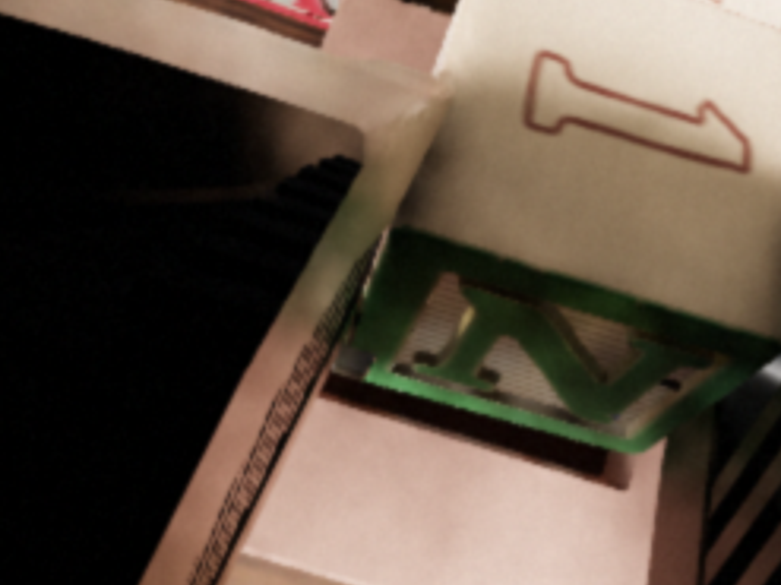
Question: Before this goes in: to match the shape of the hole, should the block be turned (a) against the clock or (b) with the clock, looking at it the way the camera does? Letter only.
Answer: b
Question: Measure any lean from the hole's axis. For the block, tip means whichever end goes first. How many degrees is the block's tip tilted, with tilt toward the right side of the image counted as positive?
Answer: -12°
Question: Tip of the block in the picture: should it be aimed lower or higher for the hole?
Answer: higher
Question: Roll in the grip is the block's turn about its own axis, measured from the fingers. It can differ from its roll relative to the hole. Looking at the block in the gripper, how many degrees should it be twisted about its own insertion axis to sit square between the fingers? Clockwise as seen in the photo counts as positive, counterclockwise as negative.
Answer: 3°
